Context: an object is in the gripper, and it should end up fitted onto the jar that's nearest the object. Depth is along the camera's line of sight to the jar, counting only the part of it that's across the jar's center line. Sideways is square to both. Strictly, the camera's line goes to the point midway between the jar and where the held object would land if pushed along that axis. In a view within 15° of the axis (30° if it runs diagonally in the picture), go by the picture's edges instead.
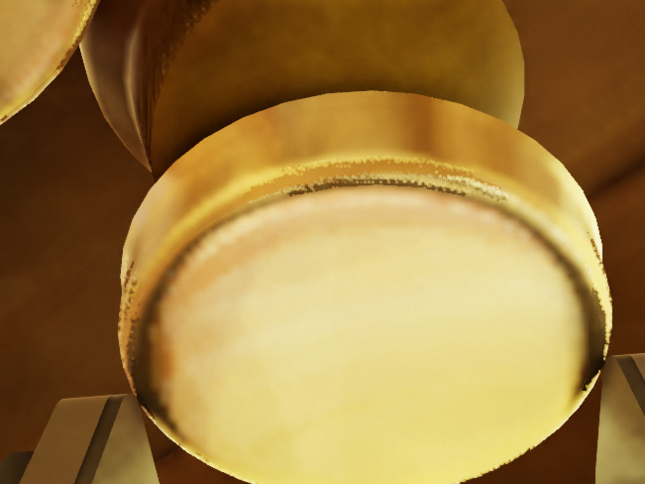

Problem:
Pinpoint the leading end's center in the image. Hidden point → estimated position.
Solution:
[363, 297]
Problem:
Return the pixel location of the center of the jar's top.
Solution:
[347, 138]
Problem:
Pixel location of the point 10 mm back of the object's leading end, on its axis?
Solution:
[367, 365]
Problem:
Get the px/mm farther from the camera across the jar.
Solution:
7.3
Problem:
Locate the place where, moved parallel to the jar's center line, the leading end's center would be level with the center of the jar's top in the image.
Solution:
[323, 214]
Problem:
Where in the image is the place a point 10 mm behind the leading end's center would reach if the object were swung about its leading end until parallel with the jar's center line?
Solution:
[395, 362]
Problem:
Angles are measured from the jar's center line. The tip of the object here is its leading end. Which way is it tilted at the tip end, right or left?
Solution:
right
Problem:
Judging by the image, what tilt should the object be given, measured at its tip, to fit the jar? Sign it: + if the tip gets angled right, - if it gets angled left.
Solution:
-15.4°
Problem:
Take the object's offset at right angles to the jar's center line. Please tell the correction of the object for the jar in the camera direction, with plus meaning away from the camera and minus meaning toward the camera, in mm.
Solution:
-8.2 mm
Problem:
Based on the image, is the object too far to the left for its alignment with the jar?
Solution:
Yes
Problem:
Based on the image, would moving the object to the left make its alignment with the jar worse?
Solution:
Yes
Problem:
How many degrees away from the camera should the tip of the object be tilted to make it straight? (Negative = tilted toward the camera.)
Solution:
-6.2°
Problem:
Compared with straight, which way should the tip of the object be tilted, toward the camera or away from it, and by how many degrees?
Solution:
Toward the camera, 6.2°
